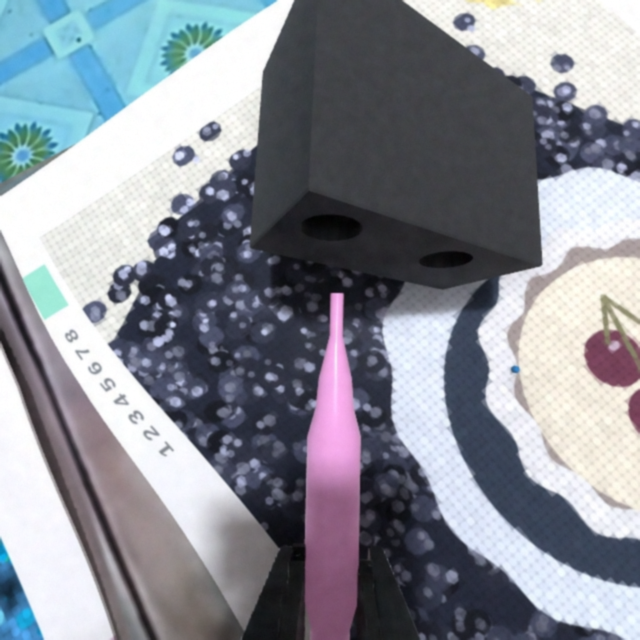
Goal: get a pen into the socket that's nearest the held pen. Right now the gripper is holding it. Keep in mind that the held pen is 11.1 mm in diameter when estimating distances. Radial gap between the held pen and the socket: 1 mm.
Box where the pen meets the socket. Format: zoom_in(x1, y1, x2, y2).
zoom_in(170, 140, 480, 450)
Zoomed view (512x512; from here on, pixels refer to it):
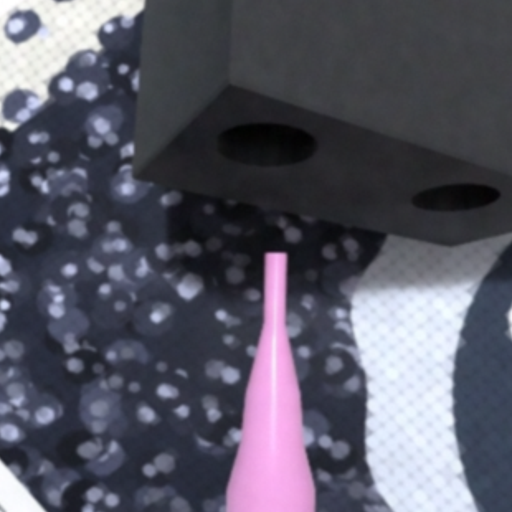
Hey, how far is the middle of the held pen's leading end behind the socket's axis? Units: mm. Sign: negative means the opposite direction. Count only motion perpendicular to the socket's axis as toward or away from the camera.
3
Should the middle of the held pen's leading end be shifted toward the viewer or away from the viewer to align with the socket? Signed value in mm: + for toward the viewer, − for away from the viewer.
3
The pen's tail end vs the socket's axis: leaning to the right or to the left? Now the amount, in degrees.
1° right
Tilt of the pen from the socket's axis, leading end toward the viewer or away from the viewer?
Toward
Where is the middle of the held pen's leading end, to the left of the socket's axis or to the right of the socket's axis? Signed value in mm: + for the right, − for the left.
2
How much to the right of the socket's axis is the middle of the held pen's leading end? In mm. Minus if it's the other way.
2
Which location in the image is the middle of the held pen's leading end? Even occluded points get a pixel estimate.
(275, 254)
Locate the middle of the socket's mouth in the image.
(266, 146)
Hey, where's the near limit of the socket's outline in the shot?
(266, 122)
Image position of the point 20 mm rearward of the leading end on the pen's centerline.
(272, 409)
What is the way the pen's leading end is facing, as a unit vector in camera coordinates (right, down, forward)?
[0.02, -1.00, 0.05]
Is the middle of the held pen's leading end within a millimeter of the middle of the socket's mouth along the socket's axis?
No
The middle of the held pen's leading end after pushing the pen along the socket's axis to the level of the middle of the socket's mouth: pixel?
(279, 156)
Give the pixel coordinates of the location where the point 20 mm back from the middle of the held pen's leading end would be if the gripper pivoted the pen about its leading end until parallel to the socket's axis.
(270, 411)
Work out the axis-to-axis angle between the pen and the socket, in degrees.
6
